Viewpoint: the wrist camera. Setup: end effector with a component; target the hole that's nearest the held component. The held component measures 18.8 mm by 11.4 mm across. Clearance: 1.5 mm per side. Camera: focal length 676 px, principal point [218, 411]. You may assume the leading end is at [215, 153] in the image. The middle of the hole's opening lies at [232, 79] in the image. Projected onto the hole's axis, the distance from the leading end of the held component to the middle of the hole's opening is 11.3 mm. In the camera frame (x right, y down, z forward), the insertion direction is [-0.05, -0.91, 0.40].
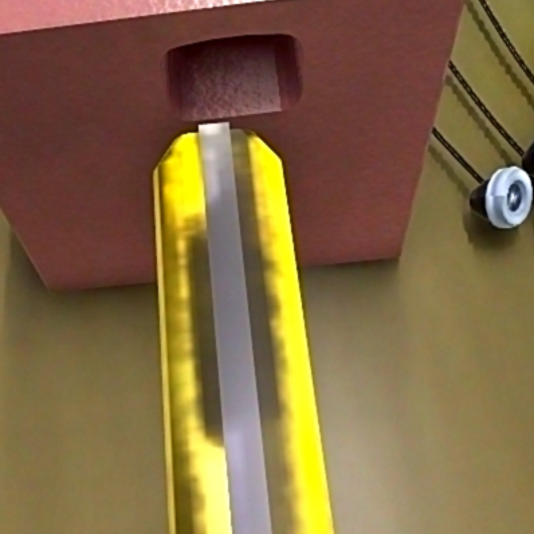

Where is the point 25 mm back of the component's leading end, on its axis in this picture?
[228, 293]

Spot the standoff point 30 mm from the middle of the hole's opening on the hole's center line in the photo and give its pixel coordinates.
[246, 237]

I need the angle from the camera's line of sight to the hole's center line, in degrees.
40

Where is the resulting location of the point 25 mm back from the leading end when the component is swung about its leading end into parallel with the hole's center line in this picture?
[224, 292]

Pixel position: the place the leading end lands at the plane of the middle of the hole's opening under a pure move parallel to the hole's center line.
[211, 99]

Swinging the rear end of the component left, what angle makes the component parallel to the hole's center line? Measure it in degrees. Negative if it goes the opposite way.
1

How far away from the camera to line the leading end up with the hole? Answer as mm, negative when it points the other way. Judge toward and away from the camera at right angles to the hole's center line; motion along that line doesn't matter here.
-3

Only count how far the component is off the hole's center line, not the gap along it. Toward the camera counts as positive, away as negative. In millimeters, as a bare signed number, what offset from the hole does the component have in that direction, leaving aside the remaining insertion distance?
-3

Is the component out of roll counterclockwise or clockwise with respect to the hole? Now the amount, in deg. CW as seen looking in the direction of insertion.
3° clockwise

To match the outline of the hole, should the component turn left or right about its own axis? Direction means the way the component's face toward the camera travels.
Left
